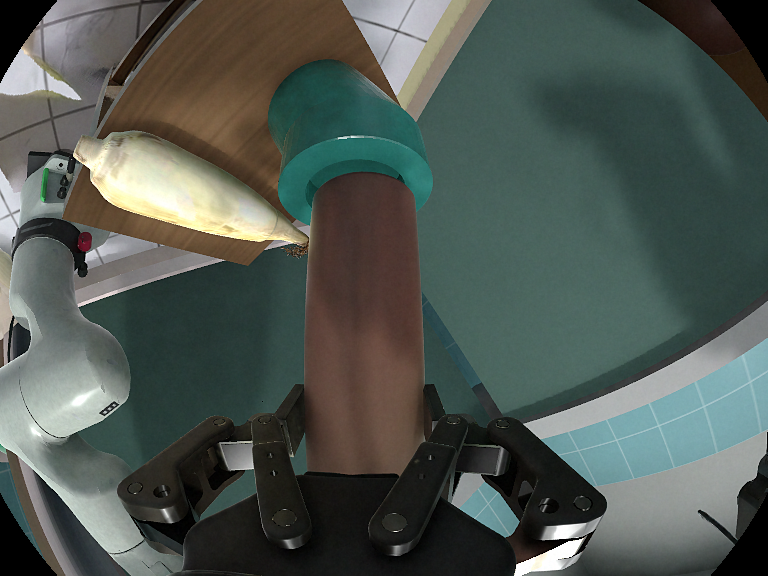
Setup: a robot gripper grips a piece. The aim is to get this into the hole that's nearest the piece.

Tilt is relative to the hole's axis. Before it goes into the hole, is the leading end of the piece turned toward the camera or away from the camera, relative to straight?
toward
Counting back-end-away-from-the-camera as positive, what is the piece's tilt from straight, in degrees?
5 degrees
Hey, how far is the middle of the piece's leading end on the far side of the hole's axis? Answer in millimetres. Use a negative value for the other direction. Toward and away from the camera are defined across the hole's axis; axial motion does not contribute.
-0.9
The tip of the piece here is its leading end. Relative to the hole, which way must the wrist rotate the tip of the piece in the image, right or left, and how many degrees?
Left, 4 degrees
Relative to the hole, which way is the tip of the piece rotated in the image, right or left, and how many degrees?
Right, 4 degrees
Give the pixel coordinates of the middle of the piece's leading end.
[364, 200]
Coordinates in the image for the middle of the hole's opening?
[355, 194]
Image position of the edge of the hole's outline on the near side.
[352, 159]
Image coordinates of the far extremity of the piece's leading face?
[365, 222]
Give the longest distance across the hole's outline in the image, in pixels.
101
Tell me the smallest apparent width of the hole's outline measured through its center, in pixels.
61
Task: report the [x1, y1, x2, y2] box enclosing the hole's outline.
[305, 159, 406, 221]
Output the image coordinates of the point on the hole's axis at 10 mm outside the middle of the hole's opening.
[356, 206]
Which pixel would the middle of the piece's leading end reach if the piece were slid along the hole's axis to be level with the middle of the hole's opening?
[363, 192]
